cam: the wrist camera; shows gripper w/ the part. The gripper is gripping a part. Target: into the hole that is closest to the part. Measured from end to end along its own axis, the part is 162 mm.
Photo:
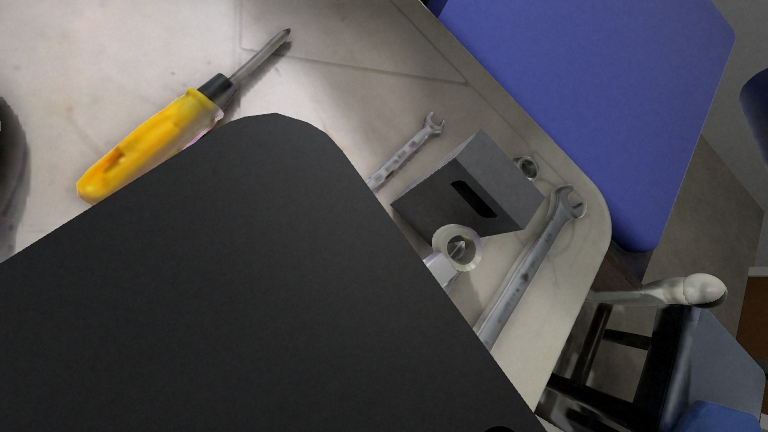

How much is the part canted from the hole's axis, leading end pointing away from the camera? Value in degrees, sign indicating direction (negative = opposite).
-6
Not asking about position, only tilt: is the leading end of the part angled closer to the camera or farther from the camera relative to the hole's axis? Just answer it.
Closer
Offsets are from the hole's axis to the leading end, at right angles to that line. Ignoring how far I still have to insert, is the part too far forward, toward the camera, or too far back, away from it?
It's too far back.
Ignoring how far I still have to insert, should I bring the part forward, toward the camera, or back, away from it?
I should bring it forward.
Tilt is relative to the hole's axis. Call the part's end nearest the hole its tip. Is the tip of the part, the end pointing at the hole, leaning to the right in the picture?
Yes
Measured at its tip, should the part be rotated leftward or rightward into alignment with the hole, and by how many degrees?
Leftward, 12°
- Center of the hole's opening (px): [473, 199]
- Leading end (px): [474, 233]
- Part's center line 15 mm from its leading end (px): [452, 252]
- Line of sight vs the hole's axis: 55 deg
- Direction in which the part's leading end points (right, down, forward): [0.79, -0.58, 0.19]
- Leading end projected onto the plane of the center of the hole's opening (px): [481, 224]
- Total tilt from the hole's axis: 14 deg
